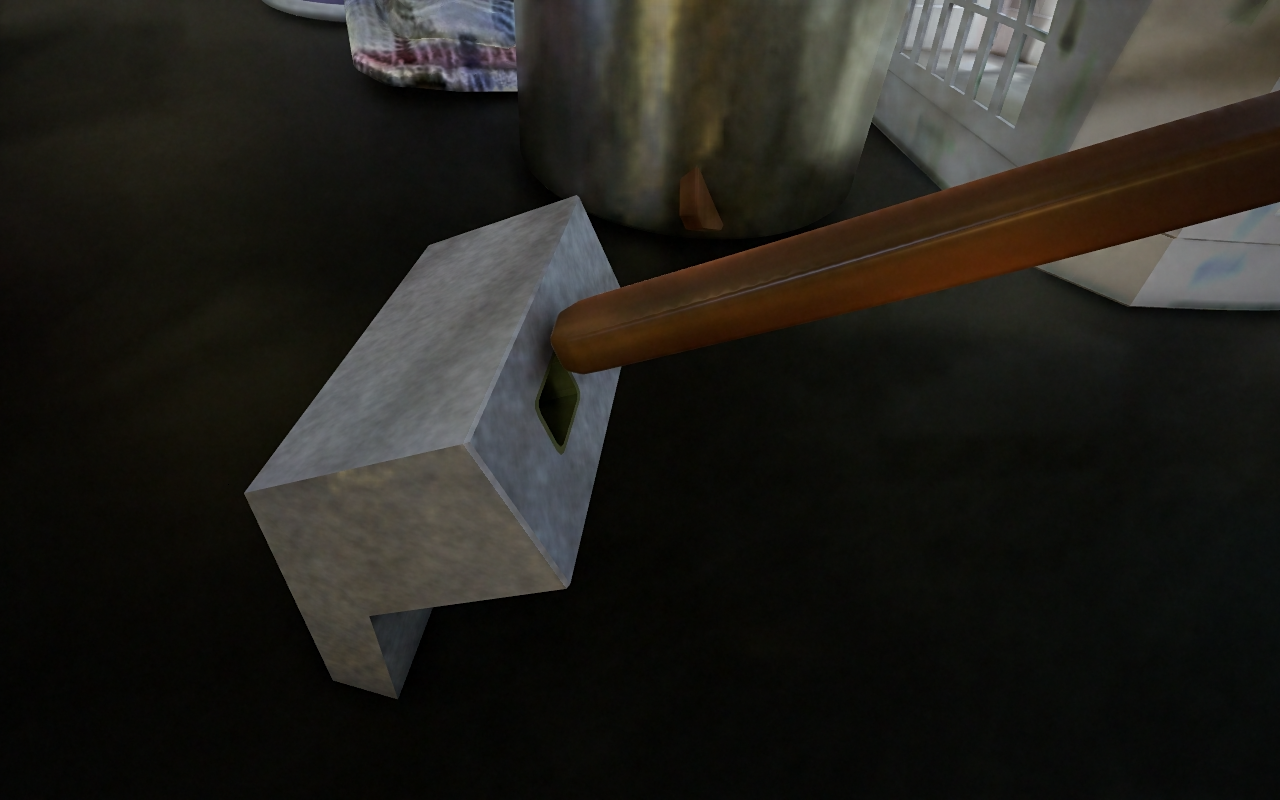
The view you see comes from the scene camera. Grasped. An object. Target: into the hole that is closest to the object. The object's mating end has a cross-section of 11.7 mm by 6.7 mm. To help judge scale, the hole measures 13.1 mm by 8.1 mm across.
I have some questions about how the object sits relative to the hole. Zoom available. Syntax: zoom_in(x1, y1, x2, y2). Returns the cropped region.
zoom_in(460, 130, 820, 490)
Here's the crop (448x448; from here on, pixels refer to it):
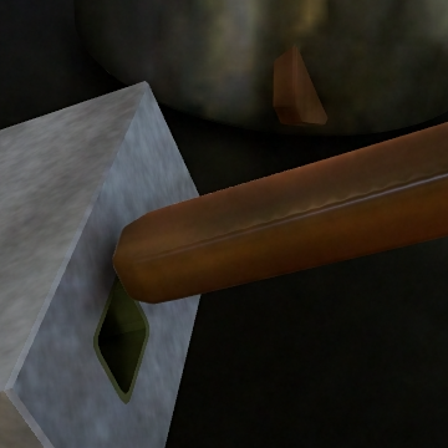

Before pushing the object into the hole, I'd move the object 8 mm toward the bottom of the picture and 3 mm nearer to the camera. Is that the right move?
Yes. It's already straight, so go ahead.

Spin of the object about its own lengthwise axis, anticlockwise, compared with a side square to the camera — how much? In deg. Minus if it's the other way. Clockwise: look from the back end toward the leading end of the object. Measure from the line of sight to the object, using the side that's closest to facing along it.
32
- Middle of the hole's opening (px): (123, 335)
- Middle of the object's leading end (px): (124, 263)
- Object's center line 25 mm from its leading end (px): (331, 211)
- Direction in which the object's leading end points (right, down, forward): [-0.93, 0.20, 0.31]
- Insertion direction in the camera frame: [-0.92, 0.21, 0.32]
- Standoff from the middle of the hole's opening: 1 mm
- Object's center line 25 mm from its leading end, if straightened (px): (330, 208)
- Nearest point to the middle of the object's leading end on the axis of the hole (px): (131, 333)
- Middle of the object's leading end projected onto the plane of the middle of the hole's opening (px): (116, 266)
